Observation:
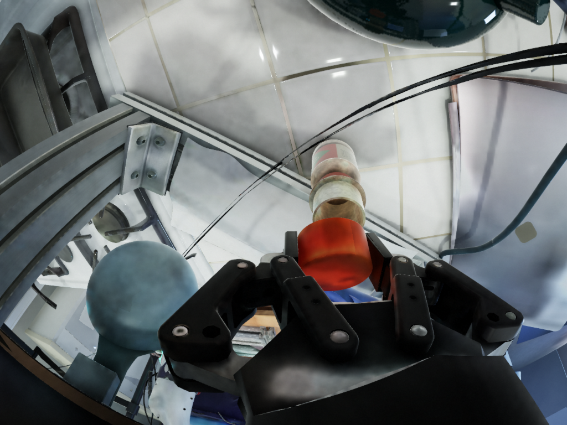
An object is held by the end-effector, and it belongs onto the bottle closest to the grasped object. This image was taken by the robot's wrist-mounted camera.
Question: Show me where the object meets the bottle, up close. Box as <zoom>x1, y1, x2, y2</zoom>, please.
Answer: <zoom>260, 160, 400, 300</zoom>
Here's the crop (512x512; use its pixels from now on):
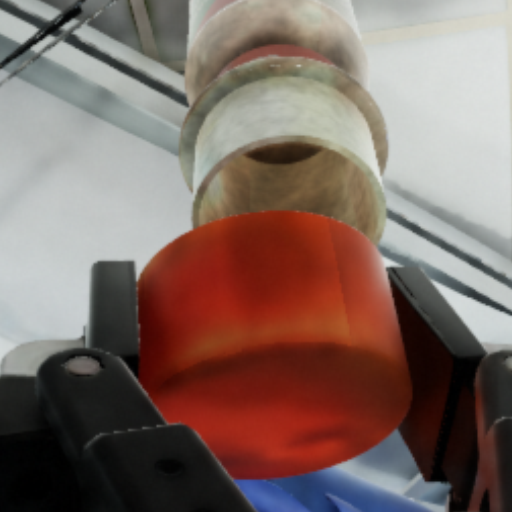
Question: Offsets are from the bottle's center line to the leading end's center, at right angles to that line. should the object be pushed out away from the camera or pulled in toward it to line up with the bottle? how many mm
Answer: pushed out away from the camera, 4.6 mm
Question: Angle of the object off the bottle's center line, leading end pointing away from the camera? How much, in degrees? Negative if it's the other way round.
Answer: -13
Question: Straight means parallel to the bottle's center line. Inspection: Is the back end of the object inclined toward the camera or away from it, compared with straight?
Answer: The back end is inclined 13° away from the camera.
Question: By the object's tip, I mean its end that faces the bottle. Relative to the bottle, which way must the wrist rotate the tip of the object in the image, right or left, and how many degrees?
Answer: Right, 5 degrees
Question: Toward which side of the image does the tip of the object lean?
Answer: Left
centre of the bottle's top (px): (289, 219)
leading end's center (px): (260, 293)
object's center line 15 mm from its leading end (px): (270, 368)
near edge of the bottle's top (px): (285, 134)
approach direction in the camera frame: [0.12, -0.56, 0.82]
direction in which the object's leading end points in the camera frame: [0.01, -0.73, 0.68]
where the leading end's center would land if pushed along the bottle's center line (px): (257, 201)
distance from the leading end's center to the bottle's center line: 7.5 mm
